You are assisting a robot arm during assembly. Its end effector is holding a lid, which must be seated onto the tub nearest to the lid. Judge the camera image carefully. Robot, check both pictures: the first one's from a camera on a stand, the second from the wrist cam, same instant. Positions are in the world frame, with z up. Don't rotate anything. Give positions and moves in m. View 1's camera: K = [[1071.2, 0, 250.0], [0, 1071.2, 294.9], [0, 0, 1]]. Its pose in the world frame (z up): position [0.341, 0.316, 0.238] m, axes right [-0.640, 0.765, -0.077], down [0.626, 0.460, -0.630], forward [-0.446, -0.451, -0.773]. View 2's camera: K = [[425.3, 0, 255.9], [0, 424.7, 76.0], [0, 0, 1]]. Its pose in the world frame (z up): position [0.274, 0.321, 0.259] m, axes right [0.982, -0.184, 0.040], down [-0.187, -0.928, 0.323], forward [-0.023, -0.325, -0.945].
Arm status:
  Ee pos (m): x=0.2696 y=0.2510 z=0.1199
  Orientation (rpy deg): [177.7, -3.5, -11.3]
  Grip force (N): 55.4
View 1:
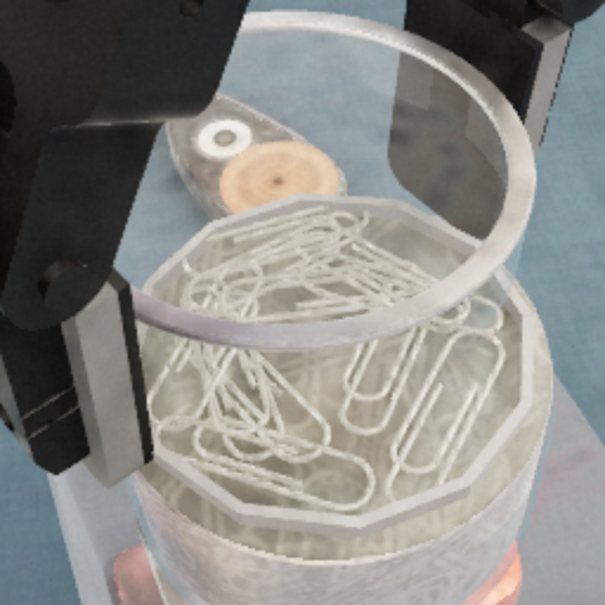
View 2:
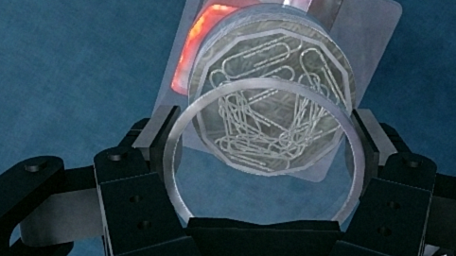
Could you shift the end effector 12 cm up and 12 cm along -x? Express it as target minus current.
x=-0.1200 y=0.0000 z=0.1200

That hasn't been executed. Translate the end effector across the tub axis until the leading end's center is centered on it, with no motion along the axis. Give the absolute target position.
x=0.2757 y=0.2624 z=0.1199
